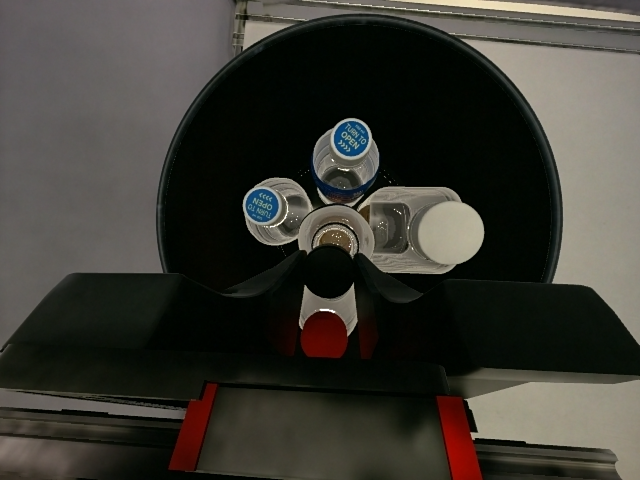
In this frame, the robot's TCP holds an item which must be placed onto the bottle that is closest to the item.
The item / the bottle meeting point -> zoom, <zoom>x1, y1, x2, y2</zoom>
<zoom>260, 200, 420, 360</zoom>
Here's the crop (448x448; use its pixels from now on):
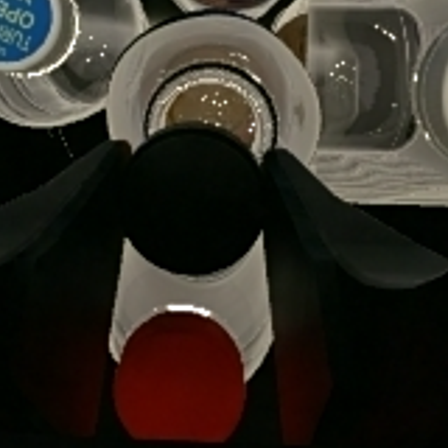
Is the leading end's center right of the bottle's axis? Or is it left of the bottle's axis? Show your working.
Leading end at (193, 191), bottle at (209, 134)
Gap along the axis ≈ 1.5 mm
Pushed straight on, it lands at (193, 190)
Its miss has a component of 15.7 px left
Scale that way ≈ 4.7 px/mm
Offset = 15.7 / 4.7 = 3.3 mm
Answer: left
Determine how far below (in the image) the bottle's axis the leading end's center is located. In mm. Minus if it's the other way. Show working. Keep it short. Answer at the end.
Leading end at (193, 191), bottle at (209, 134)
Gap along the axis ≈ 1.5 mm
Pushed straight on, it lands at (193, 190)
Its miss has a component of 56.4 px down in the image
Scale that way ≈ 4.67 px/mm
Offset = 56.4 / 4.67 = 12.1 mm
Answer: 12.1
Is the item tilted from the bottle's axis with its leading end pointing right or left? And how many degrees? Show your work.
Leading end at (193, 191)
10 mm back along its center line: (191, 202)
If it were straight, that would be at (191, 200)
The difference has a component of 0.3 px right
At about 5.09 px/mm, that's 0.3 / 5.09 = 0.1 mm
Its rear end leans asin(0.1 / 10) = 1° that way, so its leading end points left
Answer: left, 1°
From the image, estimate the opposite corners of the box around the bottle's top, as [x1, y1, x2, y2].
[151, 75, 268, 192]
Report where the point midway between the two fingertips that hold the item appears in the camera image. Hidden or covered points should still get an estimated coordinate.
(194, 136)
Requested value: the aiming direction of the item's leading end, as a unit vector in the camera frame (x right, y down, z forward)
[0.07, -0.09, 0.99]
